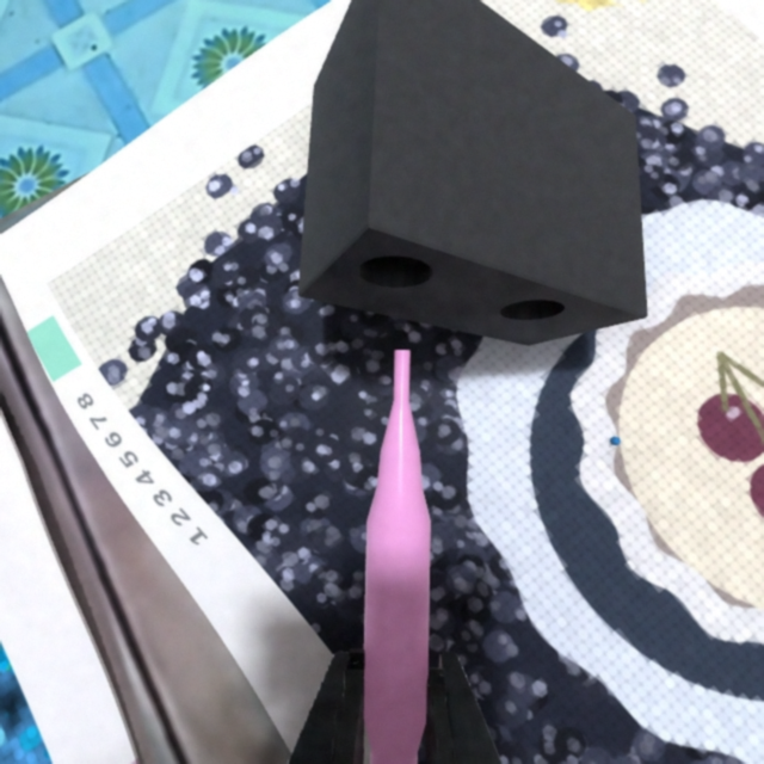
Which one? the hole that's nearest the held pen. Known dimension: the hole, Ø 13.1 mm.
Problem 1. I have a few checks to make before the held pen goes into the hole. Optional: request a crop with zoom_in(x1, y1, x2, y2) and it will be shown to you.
zoom_in(200, 190, 600, 590)
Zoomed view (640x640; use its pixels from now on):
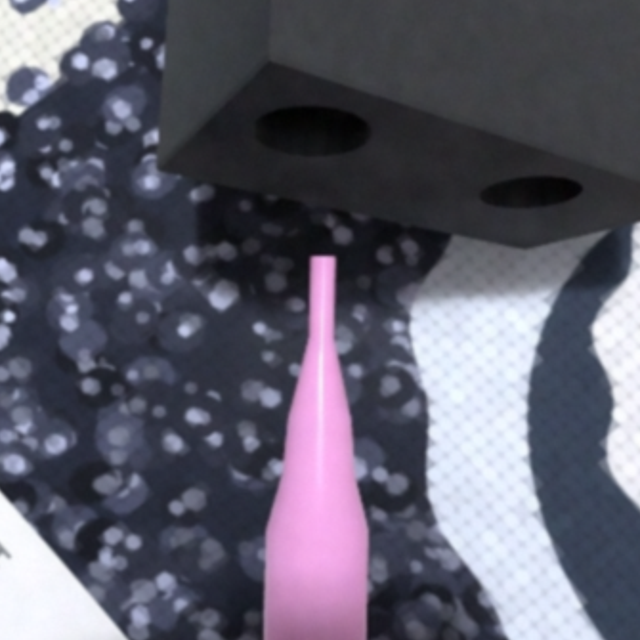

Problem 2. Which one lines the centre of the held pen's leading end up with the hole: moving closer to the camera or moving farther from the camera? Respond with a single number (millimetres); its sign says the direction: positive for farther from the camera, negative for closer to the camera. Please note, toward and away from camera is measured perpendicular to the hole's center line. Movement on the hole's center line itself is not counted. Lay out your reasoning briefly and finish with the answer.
Leading end at (322, 257), hole at (311, 133)
Gap along the axis ≈ 13.3 mm
Pushed straight in, it lands at (326, 145)
Its miss has a component of 11.2 px farther from the camera
Scale that way ≈ 3.65 px/mm
Offset = 11.2 / 3.65 = 3.1 mm
Answer: -3.1

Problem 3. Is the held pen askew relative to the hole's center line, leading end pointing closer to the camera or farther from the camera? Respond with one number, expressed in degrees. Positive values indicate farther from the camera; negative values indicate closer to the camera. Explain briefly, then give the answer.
If it were straight, the held pen would be seen about 77° from end-on
It's seen about 83° from end-on
Its back end leans 83 - 77 = 6° farther from the camera, so its leading end points closer to the camera
Answer: -6

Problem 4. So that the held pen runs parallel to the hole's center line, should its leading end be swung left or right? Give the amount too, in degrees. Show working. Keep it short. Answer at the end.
Leading end at (322, 257)
30 mm back along its center line: (317, 529)
If it were straight, that would be at (313, 536)
The difference has a component of 4.3 px right
At about 9.34 px/mm, that's 4.3 / 9.34 = 0.5 mm
Its back end leans asin(0.5 / 30) = 1° that way, so its leading end points left
Answer: 1° right

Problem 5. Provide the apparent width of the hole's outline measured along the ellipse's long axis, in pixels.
119

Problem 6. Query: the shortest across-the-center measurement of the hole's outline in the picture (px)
50
